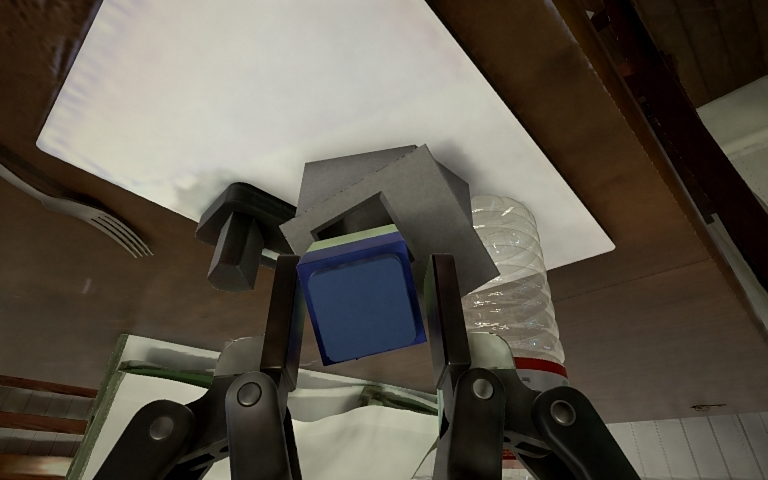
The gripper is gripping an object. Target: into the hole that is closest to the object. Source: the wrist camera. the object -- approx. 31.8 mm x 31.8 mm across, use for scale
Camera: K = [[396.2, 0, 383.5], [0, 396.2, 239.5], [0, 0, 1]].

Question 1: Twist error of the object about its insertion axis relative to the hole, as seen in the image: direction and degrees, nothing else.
clockwise 17°

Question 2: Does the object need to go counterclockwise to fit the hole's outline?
Yes

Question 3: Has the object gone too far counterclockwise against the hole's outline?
No

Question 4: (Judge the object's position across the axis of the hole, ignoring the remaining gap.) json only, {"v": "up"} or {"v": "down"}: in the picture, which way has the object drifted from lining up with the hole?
{"v": "down"}

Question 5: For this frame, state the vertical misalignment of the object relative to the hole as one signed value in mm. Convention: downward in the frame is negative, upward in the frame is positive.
-10.0 mm

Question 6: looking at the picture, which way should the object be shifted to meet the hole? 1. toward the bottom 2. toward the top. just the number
2

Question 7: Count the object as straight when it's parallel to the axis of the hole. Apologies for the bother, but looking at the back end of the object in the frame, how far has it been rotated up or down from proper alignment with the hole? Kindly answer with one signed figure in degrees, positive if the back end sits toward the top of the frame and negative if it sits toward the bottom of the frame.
-11°

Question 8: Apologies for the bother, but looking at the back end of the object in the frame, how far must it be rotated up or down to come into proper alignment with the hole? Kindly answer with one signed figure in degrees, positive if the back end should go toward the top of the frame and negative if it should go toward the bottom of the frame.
+11°

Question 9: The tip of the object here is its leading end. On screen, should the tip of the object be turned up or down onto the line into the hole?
down

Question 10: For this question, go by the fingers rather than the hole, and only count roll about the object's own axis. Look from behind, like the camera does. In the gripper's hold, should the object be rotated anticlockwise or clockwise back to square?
It should be rotated clockwise by 13 degrees.

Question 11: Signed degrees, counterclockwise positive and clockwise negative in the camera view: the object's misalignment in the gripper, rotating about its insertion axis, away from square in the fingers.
13°

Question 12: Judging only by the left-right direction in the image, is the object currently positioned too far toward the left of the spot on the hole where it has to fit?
Yes
